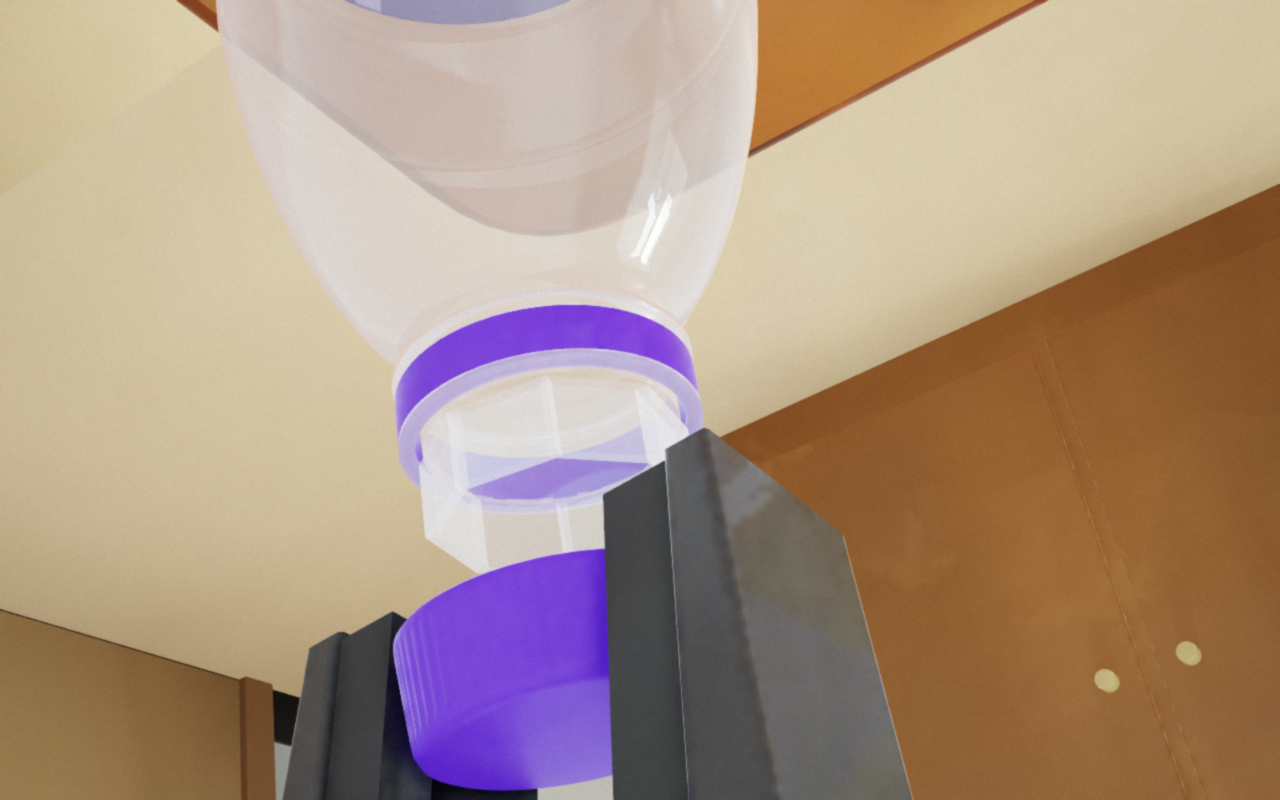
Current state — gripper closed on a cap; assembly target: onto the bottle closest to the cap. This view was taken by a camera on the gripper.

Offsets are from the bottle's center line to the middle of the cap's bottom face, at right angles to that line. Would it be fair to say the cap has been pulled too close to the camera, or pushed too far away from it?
pushed

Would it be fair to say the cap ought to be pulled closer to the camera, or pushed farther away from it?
pulled

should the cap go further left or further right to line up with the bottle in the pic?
further right

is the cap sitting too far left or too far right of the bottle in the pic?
too far left

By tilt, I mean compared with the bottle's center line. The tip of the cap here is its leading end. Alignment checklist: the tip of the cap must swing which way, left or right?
right

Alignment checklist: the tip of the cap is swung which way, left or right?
left
